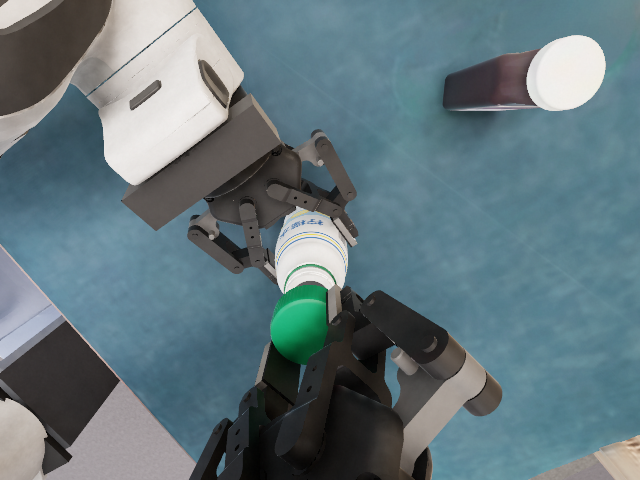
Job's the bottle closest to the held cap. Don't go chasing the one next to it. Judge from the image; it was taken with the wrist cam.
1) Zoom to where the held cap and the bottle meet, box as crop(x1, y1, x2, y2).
crop(230, 230, 370, 370)
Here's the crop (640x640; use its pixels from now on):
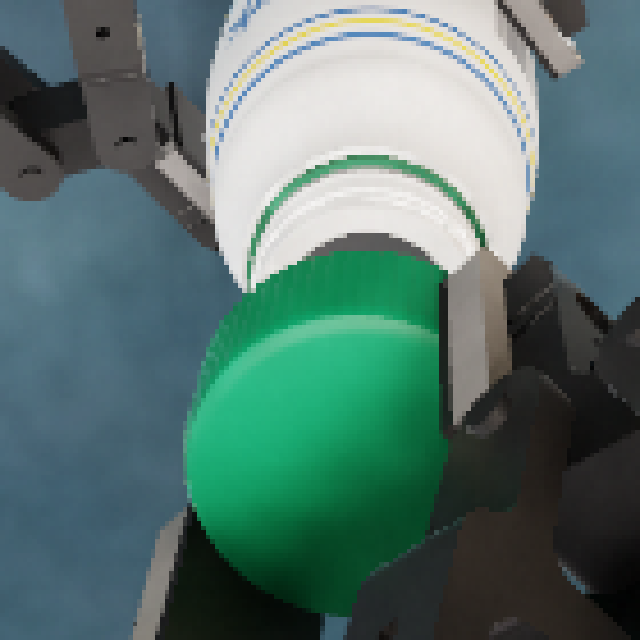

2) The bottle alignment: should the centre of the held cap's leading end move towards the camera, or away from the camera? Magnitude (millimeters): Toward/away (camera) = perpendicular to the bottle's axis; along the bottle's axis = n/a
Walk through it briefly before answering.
Leading end at (365, 401), bottle at (368, 313)
Gap along the axis ≈ 37.7 mm
Pushed straight on, it lands at (368, 273)
Its miss has a component of 40.3 px towards the camera
Scale that way ≈ 6.18 px/mm
Offset = 40.3 / 6.18 = 6.5 mm
Final answer: away, 6.5 mm
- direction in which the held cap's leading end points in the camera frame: [0.03, -0.30, 0.95]
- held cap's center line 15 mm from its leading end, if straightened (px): (364, 465)
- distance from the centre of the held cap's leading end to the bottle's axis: 6.5 mm
